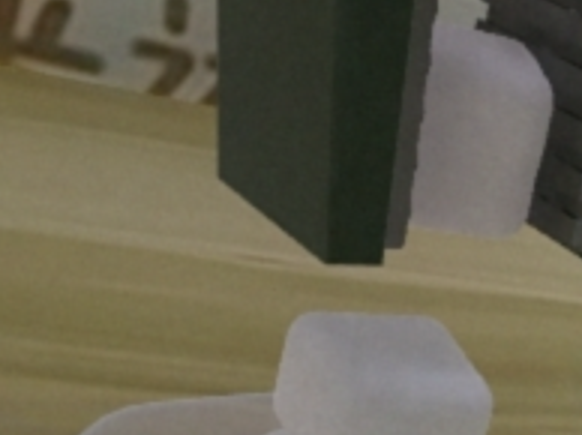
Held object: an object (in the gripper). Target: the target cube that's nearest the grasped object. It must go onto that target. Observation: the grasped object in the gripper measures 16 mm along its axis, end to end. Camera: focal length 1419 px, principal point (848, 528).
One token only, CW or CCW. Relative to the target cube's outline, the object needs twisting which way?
CCW
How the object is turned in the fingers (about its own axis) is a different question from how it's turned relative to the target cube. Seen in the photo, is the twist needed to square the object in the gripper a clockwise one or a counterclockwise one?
It's a counterclockwise twist.
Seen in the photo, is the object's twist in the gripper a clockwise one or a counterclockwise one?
It's a clockwise twist.
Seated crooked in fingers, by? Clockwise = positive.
+15°
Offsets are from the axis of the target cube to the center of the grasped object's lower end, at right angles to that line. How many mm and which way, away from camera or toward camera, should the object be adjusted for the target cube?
2 mm toward the camera.
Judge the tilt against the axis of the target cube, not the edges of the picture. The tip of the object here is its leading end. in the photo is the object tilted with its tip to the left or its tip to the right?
right
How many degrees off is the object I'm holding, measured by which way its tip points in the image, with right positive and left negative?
2°
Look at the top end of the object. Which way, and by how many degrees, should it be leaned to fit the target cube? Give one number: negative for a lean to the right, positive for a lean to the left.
-2°
